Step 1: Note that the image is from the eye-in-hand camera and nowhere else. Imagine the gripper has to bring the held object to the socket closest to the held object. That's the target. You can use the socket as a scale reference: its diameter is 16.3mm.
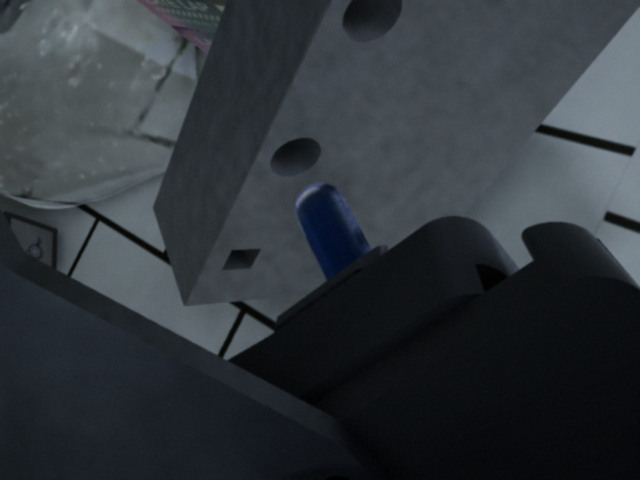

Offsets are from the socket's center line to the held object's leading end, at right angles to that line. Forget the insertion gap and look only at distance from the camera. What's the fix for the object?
Move it away from the camera.
